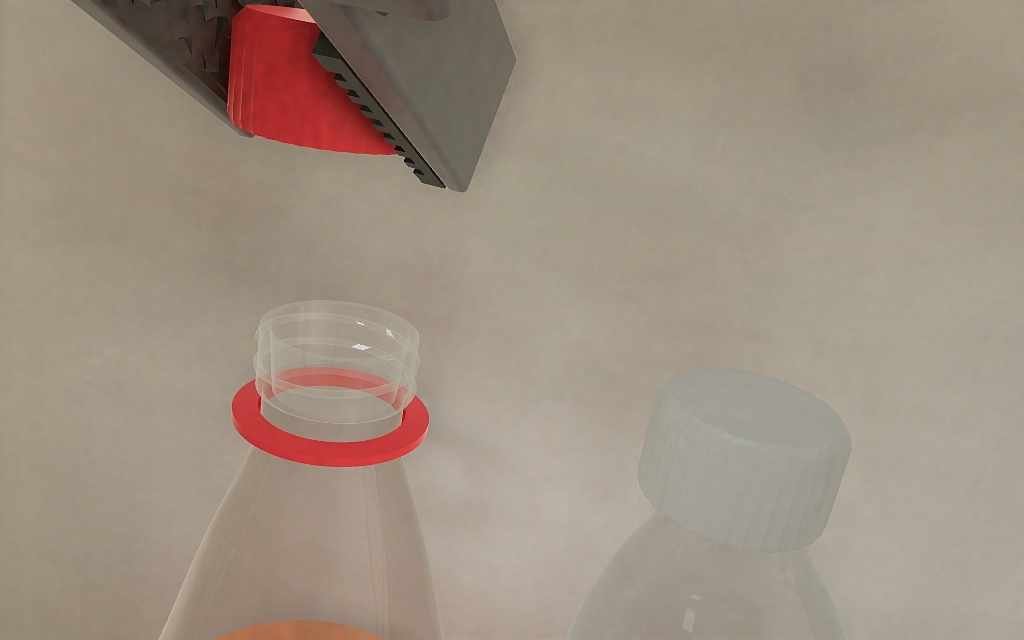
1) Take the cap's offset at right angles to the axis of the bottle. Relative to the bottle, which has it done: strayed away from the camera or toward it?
away
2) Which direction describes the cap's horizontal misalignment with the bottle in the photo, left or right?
Left
